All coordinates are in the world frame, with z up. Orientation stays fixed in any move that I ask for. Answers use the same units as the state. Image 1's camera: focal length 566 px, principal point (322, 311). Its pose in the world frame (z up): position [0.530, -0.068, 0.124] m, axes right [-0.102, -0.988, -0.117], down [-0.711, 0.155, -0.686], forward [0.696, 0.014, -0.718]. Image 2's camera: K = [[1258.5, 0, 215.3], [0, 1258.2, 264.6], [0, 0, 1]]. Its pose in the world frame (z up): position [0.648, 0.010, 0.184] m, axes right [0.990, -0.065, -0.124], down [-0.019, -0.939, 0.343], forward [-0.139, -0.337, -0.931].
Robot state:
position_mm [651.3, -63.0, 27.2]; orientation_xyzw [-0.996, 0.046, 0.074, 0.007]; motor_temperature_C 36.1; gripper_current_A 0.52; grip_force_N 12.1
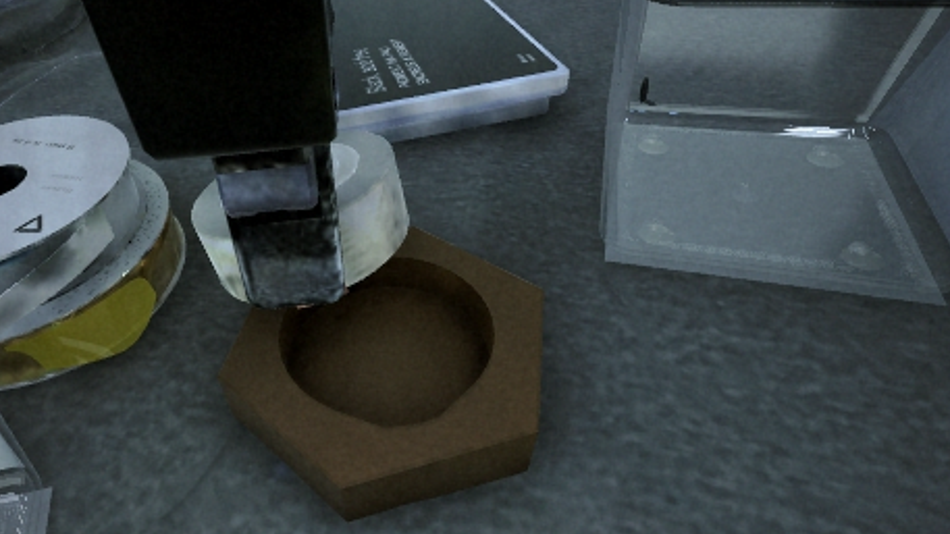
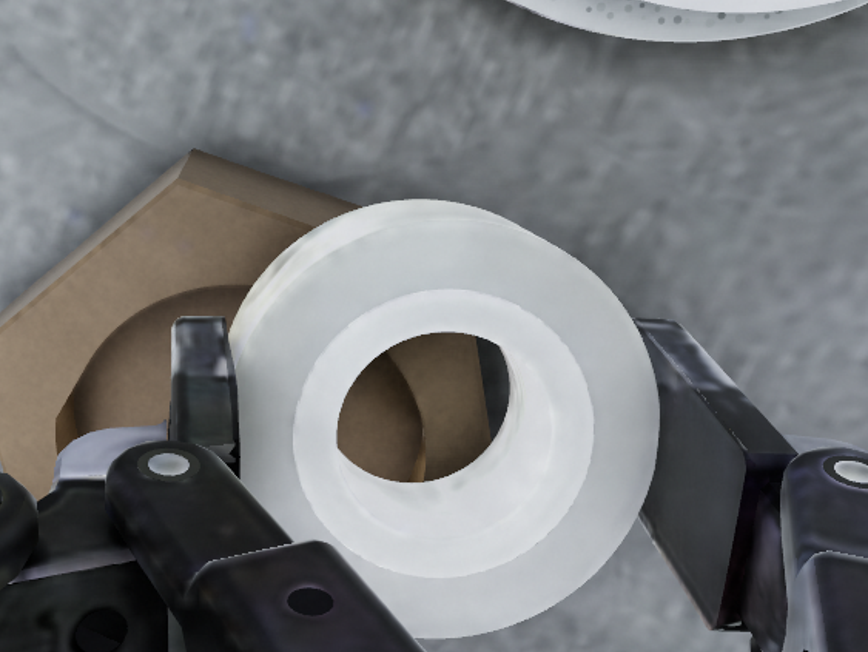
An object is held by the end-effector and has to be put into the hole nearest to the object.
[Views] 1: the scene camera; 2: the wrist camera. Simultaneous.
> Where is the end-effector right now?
[651.3, -63.0, 27.2]

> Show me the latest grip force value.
12.1 N

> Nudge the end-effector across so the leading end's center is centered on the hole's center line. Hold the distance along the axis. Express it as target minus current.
[-25.3, -14.7, 0.0]
